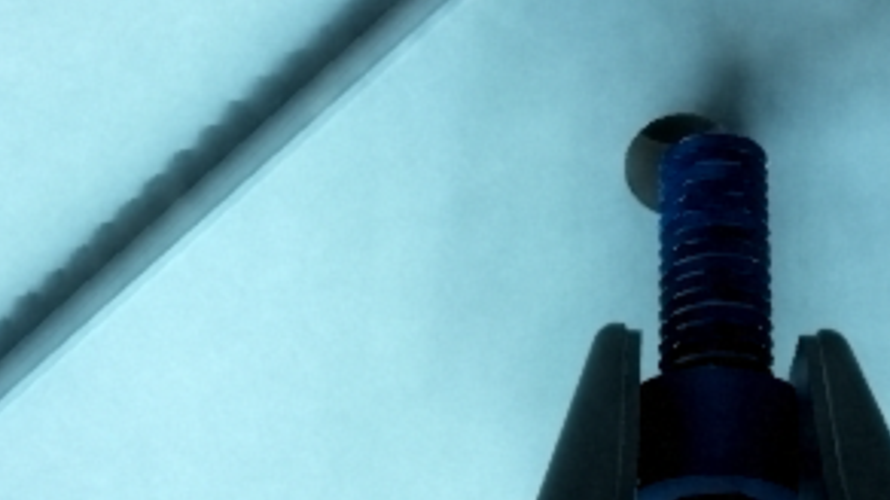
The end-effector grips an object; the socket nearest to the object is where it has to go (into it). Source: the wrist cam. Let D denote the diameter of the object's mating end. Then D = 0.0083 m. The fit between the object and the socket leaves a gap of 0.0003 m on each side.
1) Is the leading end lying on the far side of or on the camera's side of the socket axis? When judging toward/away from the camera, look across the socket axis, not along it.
camera's side

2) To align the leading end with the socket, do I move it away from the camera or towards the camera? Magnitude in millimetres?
away, 2.5 mm

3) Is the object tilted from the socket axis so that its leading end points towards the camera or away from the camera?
towards

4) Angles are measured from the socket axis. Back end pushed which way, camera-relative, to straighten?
Toward the camera.

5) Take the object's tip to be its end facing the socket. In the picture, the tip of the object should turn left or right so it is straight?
left

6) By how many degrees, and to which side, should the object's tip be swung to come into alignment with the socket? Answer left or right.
7 degrees, left

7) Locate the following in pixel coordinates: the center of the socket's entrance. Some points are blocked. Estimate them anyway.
(681, 166)

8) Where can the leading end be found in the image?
(713, 157)

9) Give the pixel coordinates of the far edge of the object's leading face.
(720, 184)

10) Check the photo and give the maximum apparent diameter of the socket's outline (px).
112 px

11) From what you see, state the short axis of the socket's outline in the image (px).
99 px

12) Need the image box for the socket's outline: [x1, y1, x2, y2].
[626, 115, 737, 216]

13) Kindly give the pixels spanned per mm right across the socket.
12.5

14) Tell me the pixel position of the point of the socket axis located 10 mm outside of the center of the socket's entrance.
(688, 223)

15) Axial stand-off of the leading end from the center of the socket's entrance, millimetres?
4.2 mm

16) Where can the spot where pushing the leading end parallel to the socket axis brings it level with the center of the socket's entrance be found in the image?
(709, 134)
